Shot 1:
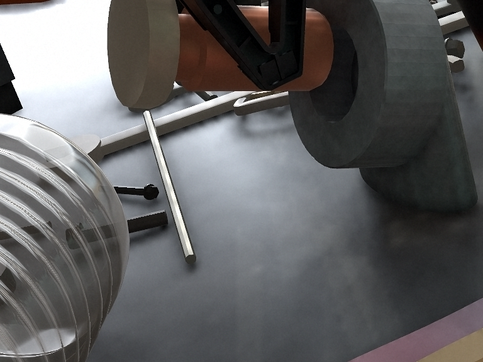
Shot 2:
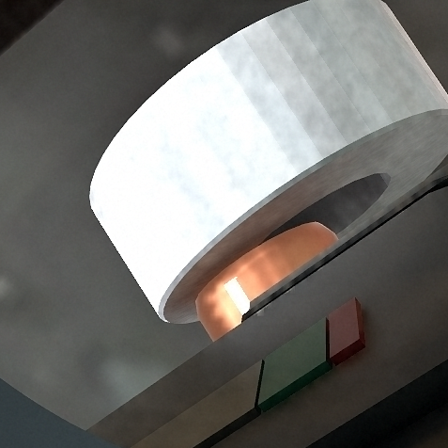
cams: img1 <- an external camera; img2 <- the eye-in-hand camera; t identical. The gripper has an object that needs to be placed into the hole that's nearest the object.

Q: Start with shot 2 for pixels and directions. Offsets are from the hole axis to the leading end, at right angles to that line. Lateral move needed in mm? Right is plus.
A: 11 mm
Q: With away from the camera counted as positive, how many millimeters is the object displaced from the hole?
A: -5 mm
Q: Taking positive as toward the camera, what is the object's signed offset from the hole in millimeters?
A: +5 mm
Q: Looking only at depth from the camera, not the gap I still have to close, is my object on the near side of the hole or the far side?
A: It's on the near side.
